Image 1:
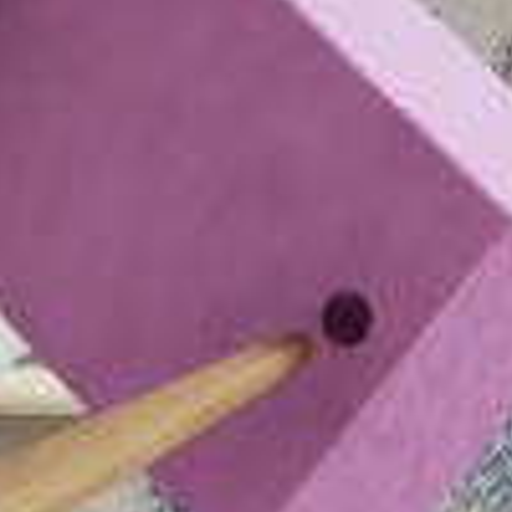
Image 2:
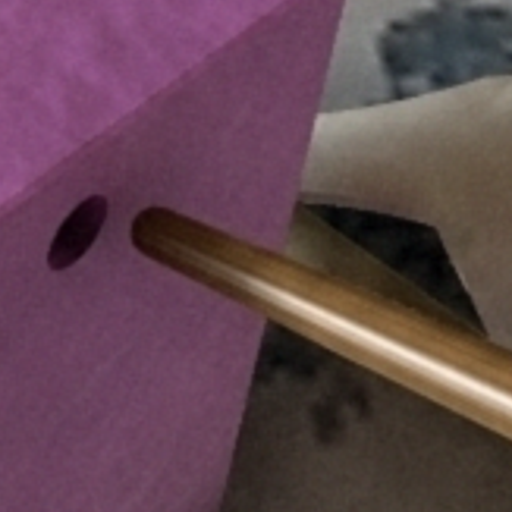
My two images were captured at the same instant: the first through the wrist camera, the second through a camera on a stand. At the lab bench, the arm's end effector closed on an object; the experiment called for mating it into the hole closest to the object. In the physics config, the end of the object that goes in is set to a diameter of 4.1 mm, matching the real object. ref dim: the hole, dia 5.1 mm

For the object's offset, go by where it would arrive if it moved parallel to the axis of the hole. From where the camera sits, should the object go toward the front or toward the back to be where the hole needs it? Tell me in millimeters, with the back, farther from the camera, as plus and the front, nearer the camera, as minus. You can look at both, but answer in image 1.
-3.7 mm
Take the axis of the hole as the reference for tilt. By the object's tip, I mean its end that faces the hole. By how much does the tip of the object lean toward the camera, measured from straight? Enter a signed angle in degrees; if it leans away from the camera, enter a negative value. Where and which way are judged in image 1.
-14.2°
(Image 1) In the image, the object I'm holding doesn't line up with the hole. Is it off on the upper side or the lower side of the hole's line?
lower
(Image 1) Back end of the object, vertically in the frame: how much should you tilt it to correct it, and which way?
8.7°, up
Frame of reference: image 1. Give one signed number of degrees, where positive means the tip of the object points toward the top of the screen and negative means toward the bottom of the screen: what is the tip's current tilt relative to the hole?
8.7
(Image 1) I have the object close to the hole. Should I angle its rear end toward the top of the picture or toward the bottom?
Top
